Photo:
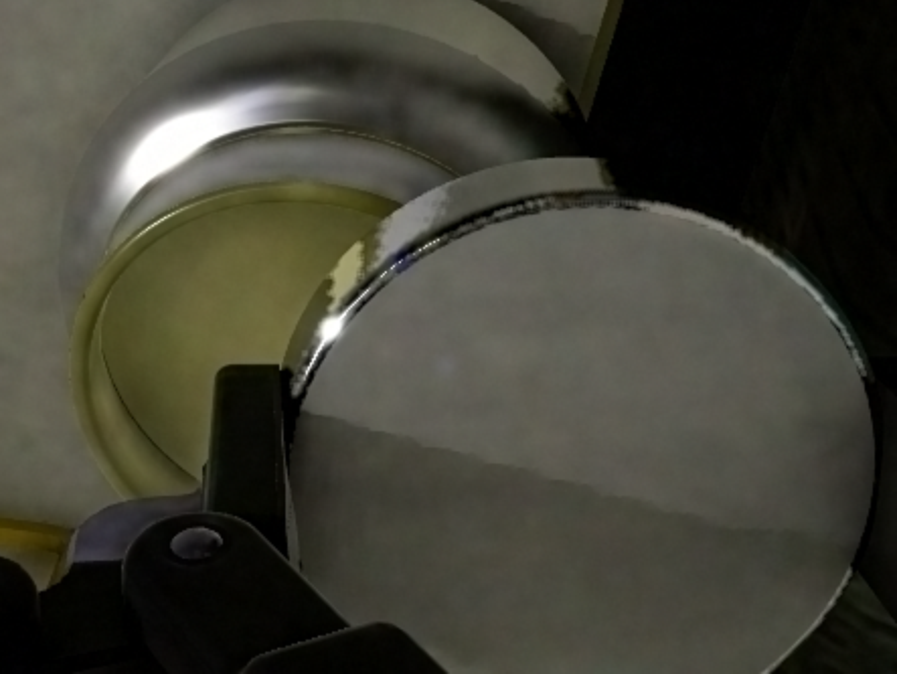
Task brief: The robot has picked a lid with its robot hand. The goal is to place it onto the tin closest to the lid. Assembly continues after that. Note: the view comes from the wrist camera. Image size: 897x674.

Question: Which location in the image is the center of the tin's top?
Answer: [304, 405]

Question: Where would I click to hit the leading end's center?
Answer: [555, 429]

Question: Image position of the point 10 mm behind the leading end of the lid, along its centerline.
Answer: [572, 470]

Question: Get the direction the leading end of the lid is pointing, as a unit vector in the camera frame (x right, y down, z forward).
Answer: [0.02, -0.27, 0.96]

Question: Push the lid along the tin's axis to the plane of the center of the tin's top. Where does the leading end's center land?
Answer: [554, 382]

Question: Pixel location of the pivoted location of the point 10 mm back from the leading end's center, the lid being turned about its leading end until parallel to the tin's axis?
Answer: [556, 484]

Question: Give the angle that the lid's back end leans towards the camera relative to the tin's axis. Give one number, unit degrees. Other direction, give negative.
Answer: 11

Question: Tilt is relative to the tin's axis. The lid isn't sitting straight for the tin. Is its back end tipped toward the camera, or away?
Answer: Toward

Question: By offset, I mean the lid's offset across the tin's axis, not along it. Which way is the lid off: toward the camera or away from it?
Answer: Toward the camera, 8 mm.

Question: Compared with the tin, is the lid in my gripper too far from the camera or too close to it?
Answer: It's too close to the camera.

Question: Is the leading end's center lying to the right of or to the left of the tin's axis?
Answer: Right
